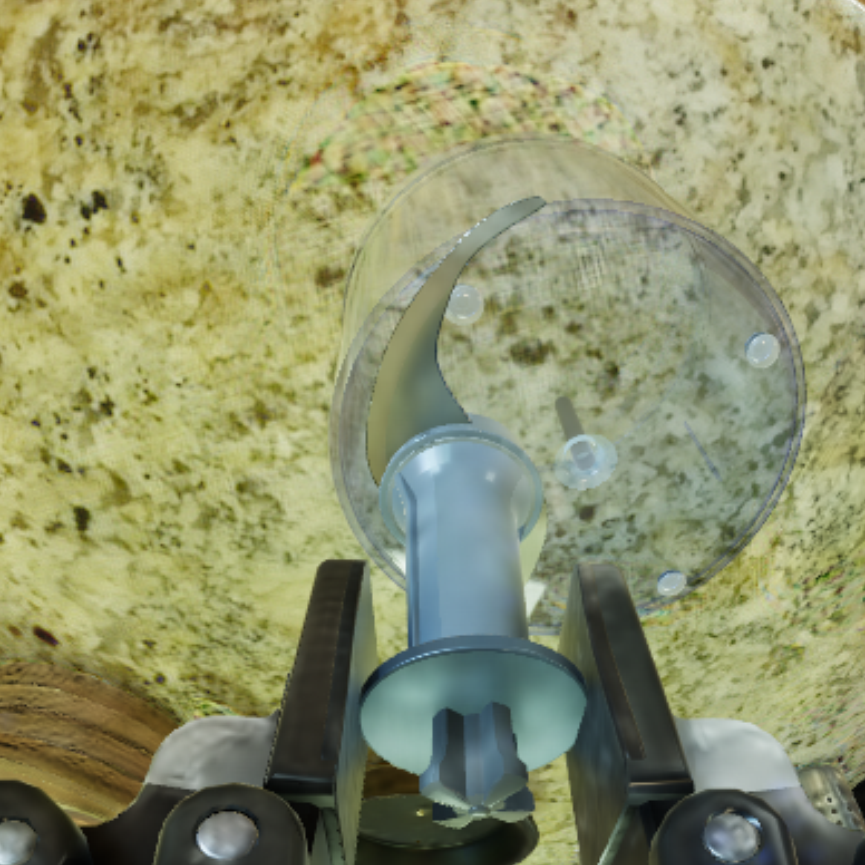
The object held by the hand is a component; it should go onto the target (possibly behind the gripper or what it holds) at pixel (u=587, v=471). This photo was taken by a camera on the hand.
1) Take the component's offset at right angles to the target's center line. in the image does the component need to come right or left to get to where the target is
right
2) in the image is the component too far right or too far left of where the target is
too far left
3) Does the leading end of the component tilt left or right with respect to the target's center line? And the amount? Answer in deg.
Right, 1°
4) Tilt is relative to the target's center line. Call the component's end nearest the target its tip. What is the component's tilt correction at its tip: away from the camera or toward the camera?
The tip needs 2° toward the camera.
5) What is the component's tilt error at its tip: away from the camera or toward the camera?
The tip is off by 2° away from the camera.
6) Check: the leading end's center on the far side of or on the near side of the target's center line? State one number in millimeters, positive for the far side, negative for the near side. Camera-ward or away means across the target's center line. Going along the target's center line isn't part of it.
-20.6
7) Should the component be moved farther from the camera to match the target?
Yes
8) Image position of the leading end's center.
(459, 473)
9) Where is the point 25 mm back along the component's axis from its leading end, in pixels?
(464, 558)
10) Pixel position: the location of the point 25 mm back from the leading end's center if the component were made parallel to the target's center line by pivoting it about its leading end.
(468, 561)
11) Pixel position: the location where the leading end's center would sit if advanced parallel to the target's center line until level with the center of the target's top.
(455, 424)
